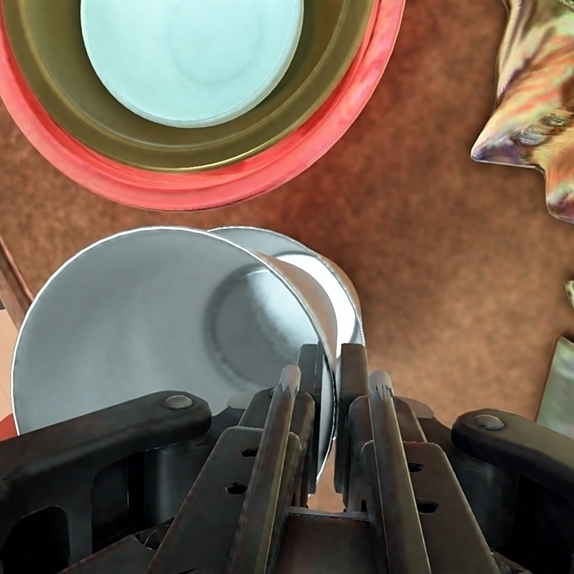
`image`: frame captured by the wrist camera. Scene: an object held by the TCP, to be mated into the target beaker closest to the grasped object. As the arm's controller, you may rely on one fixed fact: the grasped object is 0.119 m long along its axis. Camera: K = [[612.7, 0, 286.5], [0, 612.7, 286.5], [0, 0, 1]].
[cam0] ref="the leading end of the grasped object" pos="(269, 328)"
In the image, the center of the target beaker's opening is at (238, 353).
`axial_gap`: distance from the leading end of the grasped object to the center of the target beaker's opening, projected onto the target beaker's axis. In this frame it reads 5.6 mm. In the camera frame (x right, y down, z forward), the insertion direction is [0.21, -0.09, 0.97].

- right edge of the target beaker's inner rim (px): (363, 359)
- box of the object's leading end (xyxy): [206, 262, 335, 392]
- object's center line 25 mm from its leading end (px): (256, 336)
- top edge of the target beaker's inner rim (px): (237, 227)
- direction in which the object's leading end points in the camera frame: [0.18, -0.07, 0.98]
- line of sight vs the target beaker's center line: 20.3°
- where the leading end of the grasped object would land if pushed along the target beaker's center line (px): (273, 326)
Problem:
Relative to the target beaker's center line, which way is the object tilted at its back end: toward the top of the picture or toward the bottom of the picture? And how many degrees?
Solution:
1.1° up
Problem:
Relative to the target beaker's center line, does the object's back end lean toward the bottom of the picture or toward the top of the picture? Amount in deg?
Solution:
1.1° up
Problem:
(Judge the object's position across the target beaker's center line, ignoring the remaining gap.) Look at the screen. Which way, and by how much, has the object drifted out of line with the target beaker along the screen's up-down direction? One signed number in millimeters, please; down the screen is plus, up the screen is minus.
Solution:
-13 mm
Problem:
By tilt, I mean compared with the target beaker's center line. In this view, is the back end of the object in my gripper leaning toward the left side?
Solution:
No
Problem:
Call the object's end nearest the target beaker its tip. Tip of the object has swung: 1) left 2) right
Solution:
1
